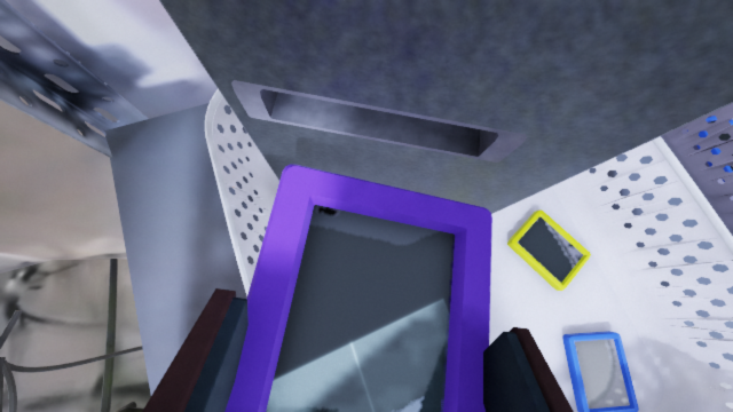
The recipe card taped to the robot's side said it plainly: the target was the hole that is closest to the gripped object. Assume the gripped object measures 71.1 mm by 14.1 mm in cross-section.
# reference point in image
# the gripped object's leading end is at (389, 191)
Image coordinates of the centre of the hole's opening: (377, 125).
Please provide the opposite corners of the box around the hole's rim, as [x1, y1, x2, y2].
[256, 87, 502, 156]
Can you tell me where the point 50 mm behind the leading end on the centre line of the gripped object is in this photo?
(366, 350)
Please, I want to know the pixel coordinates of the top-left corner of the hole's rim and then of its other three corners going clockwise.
(256, 87), (502, 133), (478, 156), (270, 118)
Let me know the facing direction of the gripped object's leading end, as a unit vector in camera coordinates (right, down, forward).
[0.16, -0.94, 0.31]
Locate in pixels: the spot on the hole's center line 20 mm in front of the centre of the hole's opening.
(367, 183)
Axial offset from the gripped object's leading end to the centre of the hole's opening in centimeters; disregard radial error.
1.71 cm
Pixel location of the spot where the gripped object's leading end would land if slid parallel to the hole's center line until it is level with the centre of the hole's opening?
(396, 146)
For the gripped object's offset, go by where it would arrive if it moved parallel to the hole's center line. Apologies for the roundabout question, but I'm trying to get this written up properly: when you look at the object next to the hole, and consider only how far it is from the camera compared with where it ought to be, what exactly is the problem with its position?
It's too far from the camera
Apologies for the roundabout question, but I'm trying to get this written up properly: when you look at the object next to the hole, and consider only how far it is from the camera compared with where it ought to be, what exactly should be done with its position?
Move it closer to the camera
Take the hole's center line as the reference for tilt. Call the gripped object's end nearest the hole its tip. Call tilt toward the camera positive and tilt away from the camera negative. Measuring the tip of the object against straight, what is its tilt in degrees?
-3°
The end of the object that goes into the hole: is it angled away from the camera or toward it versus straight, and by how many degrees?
Away from the camera, 3°
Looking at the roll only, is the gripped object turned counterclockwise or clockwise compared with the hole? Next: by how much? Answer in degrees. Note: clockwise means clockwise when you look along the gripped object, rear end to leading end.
Clockwise, 7°
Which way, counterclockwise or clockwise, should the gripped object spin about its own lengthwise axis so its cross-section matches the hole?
Counterclockwise
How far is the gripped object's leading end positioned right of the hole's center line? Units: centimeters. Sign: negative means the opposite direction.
0.73
